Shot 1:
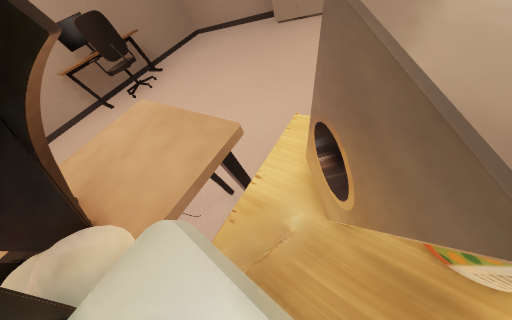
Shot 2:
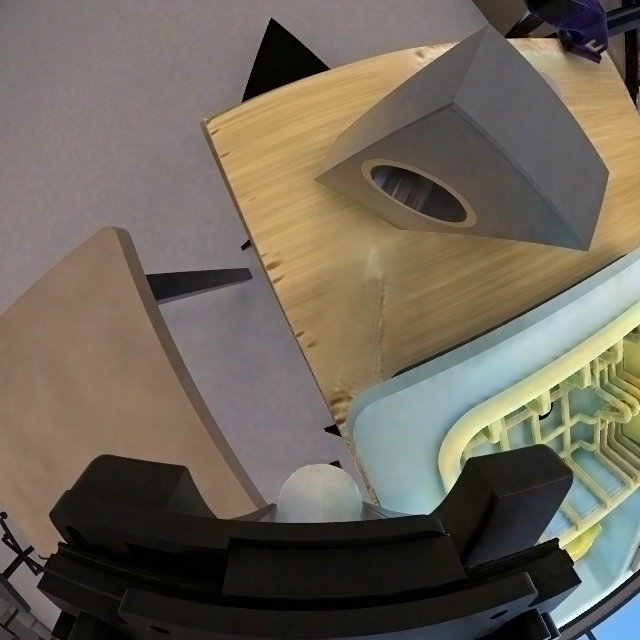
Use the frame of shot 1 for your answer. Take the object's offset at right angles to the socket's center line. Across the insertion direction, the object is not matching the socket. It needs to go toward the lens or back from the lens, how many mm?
Back from the lens, 11.5 mm.

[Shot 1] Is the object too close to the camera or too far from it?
Too close

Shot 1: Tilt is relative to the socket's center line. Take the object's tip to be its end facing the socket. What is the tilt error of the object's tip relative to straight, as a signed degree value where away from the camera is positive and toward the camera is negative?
+4°

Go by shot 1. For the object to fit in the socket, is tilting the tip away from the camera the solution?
No

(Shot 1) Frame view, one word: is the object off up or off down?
down

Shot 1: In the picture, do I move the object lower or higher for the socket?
Move it higher in the picture.

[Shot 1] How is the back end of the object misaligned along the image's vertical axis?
Tilted down

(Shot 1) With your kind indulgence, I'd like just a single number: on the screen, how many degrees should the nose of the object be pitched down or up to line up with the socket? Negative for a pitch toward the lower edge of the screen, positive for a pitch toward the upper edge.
-24°
